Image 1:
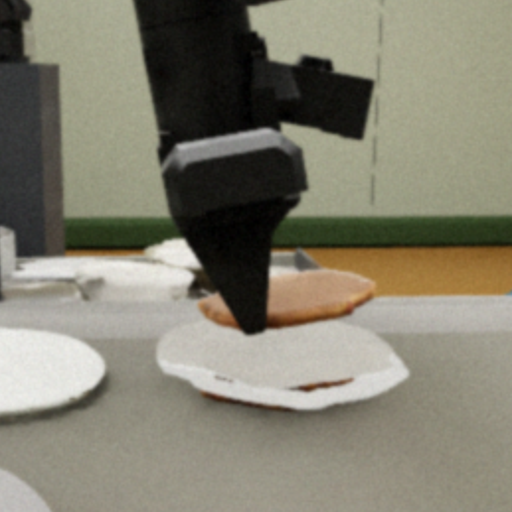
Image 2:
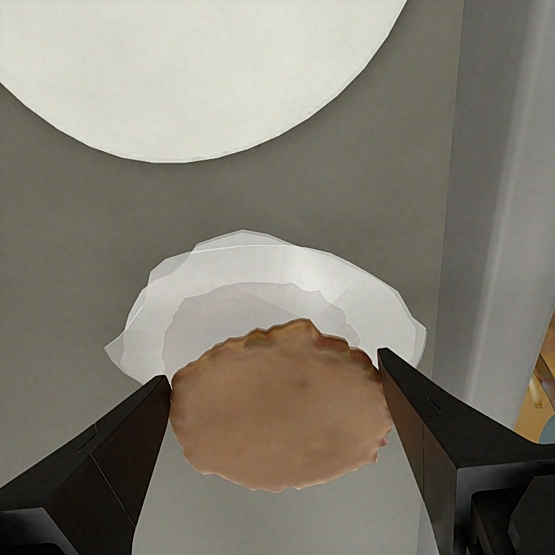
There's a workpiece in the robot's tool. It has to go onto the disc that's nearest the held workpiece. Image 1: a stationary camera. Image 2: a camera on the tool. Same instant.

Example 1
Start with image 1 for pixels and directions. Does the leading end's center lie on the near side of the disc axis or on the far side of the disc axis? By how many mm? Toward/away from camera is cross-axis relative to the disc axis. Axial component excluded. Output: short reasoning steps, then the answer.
Image 1: leading end at (285, 304), disc at (274, 343)
Image 2: leading end at (278, 409), disc at (265, 360)
Let g be the gap along the axis, d the offset away from image 1's camera, and s the offset to the right in image 1
s ≈ 5.4 mm
In image 1 it looks 21.7 mm out along the axis: 0.95 g + 0.3 d = 21.7
In image 2 it looks 5.9 mm across the axis (right is positive): 1.0 d + 0.05 s = 5.9
Solving: g = 21.1 mm, d = 5.6 mm
Final answer: far side, 5.6 mm
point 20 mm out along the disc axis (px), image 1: (275, 308)
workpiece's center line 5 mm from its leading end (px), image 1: (284, 296)
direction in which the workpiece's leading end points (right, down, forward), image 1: [0.16, 0.96, 0.23]
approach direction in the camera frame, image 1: [-0.01, 0.97, 0.23]
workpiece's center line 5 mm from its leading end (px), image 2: (278, 419)
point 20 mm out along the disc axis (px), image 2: (264, 400)
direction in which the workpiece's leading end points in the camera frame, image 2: [0.01, -0.55, 0.84]
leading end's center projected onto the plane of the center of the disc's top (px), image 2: (278, 368)
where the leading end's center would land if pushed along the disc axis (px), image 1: (284, 340)
